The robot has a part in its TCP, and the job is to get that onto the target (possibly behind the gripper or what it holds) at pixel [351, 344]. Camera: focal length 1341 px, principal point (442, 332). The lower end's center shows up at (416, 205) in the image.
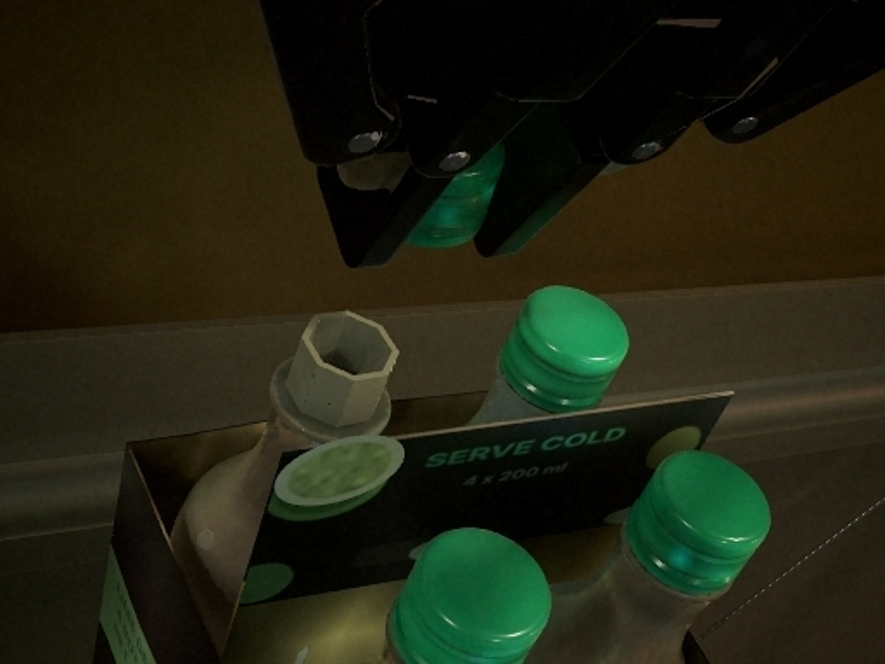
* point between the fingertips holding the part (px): (417, 217)
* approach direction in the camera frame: [-0.31, 0.71, 0.63]
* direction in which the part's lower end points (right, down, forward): [-0.28, 0.70, 0.65]
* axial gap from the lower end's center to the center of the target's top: 35.4 mm
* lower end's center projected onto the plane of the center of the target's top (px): (365, 338)
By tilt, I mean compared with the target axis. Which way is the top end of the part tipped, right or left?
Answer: It's tipped left.
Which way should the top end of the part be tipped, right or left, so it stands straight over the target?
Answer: It should be tipped right.
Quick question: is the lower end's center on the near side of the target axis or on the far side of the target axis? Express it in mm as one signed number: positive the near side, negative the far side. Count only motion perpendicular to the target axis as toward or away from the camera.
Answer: -3.4
